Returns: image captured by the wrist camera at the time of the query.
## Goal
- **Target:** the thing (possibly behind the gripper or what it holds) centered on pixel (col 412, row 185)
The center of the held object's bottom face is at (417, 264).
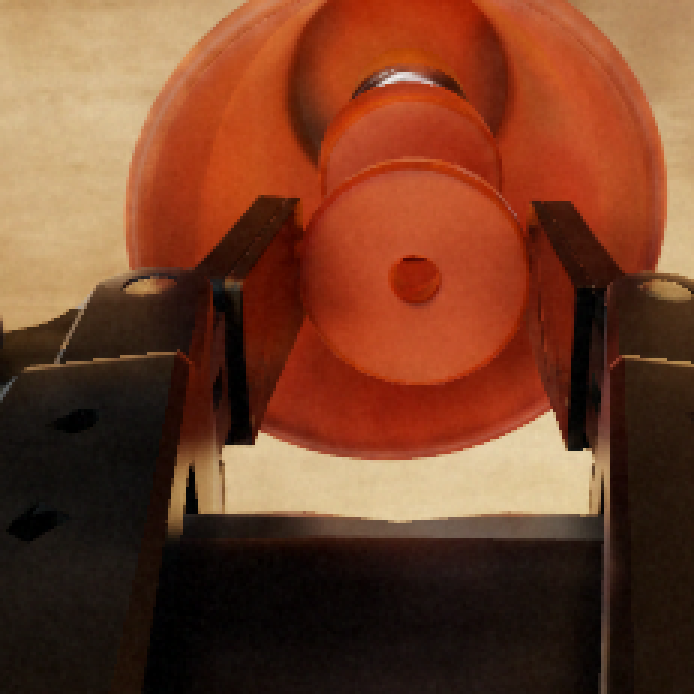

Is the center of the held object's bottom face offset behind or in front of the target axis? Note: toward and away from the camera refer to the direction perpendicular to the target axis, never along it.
Behind

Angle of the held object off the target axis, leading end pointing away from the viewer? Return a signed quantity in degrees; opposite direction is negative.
+7
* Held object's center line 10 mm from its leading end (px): (416, 285)
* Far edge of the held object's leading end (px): (423, 363)
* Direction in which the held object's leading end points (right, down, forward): [0.00, -0.28, 0.96]
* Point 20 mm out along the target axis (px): (415, 224)
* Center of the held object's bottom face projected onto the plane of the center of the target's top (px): (413, 205)
